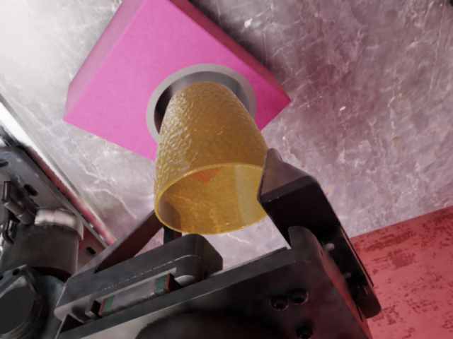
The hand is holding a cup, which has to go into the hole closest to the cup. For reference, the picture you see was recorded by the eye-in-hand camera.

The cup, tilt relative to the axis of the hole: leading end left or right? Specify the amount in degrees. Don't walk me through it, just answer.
6° right

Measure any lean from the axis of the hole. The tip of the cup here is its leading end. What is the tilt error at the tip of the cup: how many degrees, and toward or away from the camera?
6° toward the camera

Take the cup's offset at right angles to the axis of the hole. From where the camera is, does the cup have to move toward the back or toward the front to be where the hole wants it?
back

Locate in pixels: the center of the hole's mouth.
(203,115)

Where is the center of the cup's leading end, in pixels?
(203,109)

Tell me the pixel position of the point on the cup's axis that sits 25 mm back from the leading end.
(207,134)

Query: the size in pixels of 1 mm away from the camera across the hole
1.1

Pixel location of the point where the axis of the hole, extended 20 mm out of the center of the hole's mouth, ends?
(208,132)

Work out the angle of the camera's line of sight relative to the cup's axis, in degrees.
42

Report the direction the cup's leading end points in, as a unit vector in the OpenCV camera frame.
[-0.16, -0.78, 0.60]

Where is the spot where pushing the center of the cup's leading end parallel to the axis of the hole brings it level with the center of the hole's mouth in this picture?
(202,106)

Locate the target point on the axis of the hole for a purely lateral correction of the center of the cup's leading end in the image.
(204,118)
